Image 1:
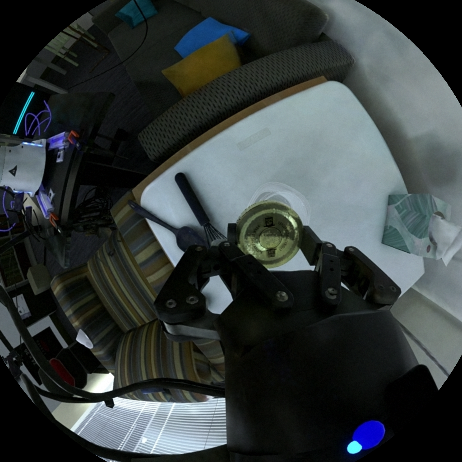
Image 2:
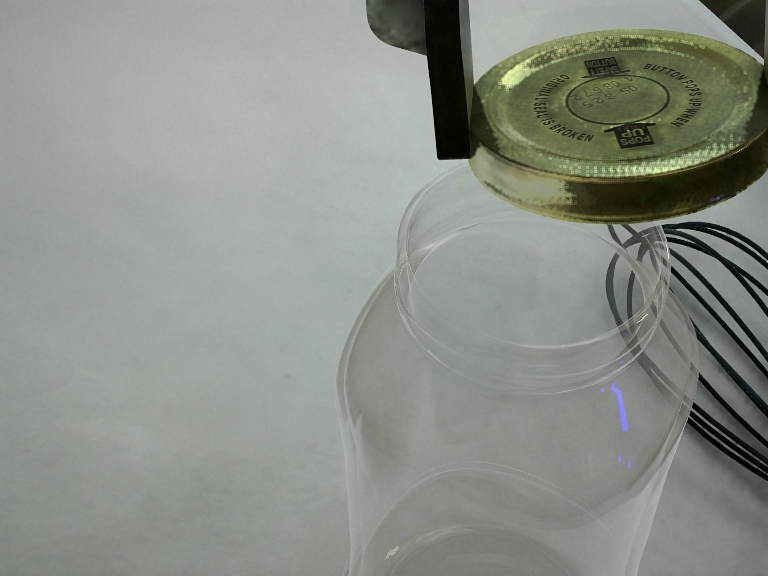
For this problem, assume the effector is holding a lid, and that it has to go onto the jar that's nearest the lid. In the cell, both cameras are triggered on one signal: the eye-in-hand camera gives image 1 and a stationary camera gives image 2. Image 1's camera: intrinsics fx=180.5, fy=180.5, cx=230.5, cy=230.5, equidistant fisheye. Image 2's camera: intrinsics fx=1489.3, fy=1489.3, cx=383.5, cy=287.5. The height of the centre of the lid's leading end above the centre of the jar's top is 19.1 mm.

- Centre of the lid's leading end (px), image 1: (268, 233)
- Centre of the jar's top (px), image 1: (283, 219)
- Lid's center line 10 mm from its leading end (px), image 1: (270, 238)
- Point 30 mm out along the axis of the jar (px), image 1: (288, 221)
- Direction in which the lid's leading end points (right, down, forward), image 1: [-0.01, -0.37, 0.93]
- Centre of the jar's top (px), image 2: (533, 242)
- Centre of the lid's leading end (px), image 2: (620, 141)
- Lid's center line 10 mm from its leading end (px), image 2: (619, 99)
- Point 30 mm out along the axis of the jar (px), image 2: (546, 142)
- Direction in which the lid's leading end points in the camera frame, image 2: [0.12, 0.81, 0.57]
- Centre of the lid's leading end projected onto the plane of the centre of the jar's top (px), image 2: (609, 203)
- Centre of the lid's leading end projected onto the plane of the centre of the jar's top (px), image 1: (266, 230)
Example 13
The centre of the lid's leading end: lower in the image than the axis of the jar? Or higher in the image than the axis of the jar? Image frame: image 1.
Lower
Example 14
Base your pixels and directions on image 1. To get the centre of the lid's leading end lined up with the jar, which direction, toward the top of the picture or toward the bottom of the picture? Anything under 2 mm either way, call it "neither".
Up
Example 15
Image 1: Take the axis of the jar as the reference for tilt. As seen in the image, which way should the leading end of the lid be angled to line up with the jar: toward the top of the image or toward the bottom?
bottom
